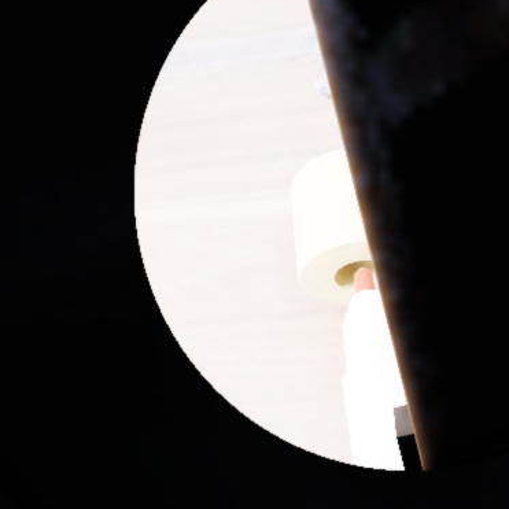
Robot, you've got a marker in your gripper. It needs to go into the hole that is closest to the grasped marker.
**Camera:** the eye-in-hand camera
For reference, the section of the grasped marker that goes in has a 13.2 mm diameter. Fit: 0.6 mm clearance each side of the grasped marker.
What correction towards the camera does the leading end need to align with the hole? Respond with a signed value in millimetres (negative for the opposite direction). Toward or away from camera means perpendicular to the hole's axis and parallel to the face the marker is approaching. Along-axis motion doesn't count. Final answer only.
-9.6
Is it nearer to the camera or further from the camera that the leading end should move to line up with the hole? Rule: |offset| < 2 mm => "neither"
further
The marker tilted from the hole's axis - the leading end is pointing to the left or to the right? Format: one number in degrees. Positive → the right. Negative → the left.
-1.8
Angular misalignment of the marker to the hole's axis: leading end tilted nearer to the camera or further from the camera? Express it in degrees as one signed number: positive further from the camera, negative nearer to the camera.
1.4
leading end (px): (361, 267)
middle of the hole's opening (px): (362, 275)
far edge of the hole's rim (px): (364, 289)
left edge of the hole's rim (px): (334, 279)
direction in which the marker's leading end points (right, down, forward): [-0.17, -0.86, 0.47]
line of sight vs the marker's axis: 58.0°
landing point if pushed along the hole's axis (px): (360, 255)
